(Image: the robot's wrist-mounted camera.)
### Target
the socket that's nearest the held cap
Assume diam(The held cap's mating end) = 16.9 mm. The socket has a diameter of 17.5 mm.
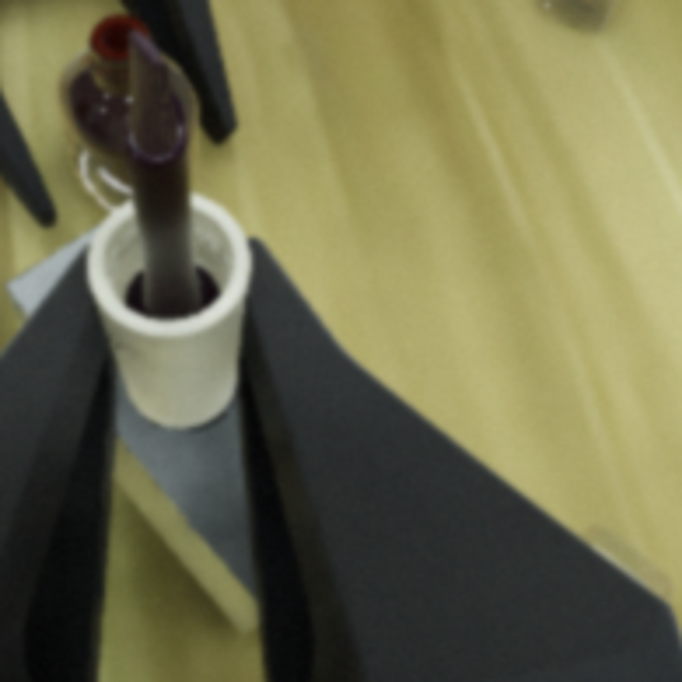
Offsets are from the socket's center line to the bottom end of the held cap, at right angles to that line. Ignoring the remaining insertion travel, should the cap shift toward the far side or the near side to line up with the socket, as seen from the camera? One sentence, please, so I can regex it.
It should shift toward the far side.

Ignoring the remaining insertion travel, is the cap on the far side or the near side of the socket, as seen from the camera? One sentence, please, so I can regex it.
It is on the near side.
